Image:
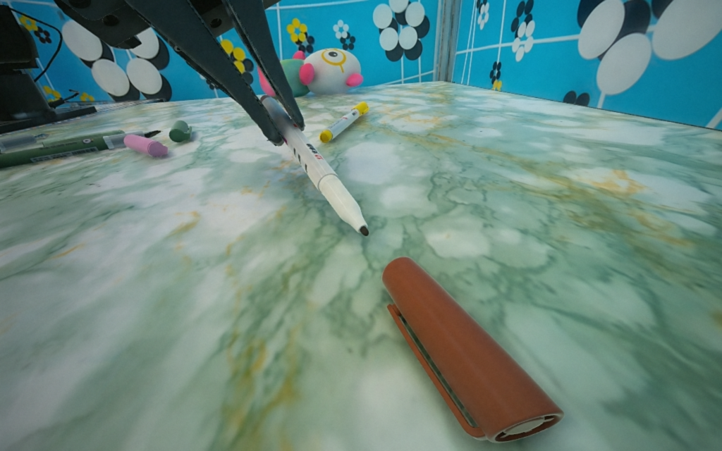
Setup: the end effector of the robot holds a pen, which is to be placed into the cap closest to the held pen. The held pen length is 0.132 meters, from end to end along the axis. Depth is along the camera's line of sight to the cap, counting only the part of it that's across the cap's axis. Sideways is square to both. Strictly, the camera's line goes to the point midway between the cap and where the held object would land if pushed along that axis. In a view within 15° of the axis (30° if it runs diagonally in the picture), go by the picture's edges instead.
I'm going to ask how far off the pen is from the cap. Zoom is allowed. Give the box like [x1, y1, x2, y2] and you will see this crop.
[310, 150, 450, 290]
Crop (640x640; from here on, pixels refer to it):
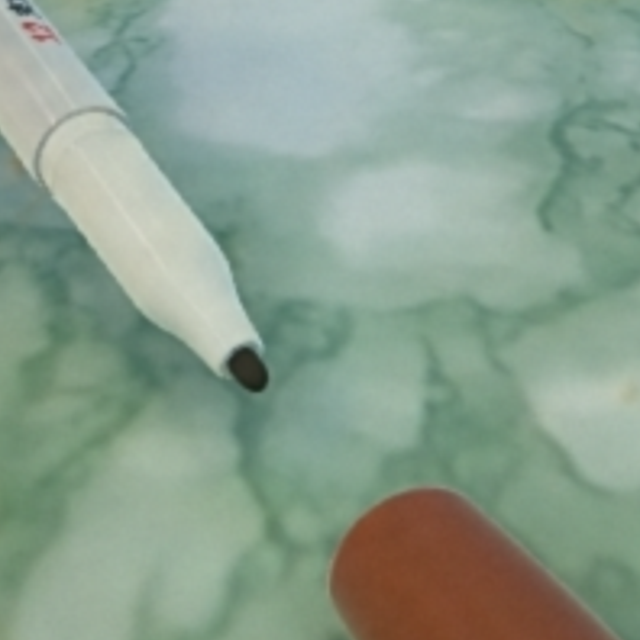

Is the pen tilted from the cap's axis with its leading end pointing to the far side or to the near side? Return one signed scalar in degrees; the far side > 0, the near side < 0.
15.3

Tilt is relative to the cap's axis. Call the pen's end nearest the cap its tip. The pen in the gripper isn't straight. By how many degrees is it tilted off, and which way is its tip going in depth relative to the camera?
15.3°, tip away from the camera
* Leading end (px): (262, 388)
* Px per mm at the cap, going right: 16.6
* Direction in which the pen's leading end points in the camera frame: [0.47, 0.62, -0.62]
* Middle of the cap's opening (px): (404, 557)
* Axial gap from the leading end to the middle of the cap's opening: 20.8 mm
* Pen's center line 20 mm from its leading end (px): (145, 234)
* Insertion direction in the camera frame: [0.38, 0.46, -0.81]
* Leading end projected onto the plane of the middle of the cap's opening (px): (400, 556)
